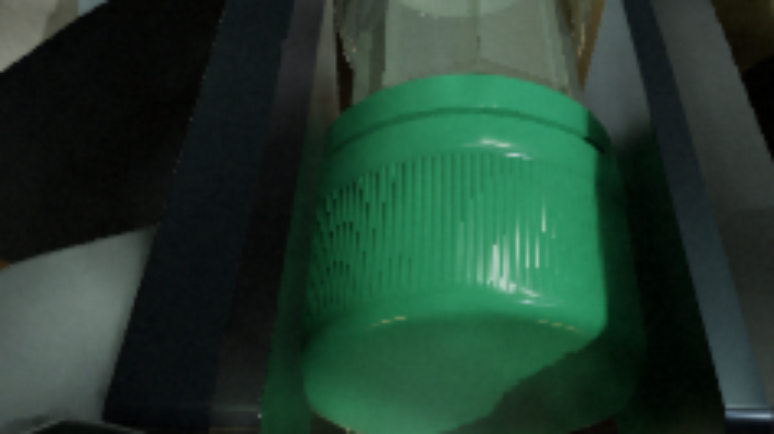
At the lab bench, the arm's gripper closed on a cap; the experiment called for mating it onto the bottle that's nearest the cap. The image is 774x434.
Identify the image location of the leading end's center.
[464, 172]
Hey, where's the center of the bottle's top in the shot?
[470, 146]
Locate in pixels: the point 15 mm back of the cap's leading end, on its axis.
[468, 344]
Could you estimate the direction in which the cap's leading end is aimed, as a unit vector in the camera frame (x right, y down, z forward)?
[-0.01, -0.74, 0.67]
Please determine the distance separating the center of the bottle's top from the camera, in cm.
7.1 cm
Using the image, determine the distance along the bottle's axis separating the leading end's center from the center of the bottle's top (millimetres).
2.6 mm
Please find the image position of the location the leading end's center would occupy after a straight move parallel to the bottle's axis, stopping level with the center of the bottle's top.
[463, 149]
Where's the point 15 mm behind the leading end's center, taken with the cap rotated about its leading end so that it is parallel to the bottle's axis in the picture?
[472, 338]
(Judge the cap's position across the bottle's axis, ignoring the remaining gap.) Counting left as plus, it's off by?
0.6 mm
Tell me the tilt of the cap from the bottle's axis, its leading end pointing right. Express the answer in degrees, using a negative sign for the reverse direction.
1
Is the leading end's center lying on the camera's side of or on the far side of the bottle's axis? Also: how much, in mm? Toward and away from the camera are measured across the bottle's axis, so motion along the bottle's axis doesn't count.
far side, 0.3 mm
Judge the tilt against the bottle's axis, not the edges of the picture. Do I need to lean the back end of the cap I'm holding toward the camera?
Yes.
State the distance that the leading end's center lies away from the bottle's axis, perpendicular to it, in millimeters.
0.7 mm
